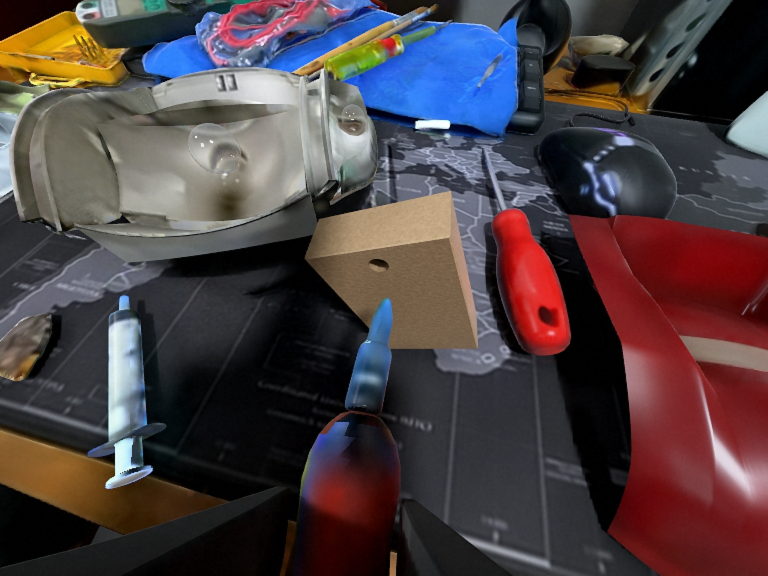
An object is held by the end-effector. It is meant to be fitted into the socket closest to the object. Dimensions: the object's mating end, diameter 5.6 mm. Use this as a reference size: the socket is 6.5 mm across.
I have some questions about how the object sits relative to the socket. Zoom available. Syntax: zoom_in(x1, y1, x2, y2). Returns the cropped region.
zoom_in(290, 210, 500, 420)
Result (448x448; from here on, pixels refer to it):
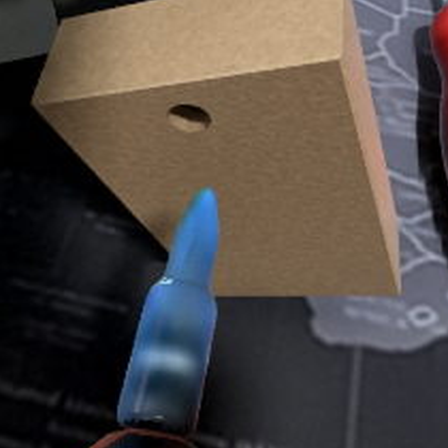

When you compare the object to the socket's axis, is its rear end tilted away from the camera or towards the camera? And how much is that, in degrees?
0°

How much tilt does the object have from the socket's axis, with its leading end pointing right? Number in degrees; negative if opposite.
0

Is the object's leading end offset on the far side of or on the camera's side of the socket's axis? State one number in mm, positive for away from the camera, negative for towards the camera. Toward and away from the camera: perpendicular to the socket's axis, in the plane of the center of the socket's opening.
-2

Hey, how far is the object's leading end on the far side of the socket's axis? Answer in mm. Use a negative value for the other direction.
-2
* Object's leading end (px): (206, 189)
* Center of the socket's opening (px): (188, 118)
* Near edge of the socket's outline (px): (190, 104)
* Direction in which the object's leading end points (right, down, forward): [0.15, -0.84, 0.53]
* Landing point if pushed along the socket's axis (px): (217, 115)
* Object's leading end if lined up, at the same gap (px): (175, 191)
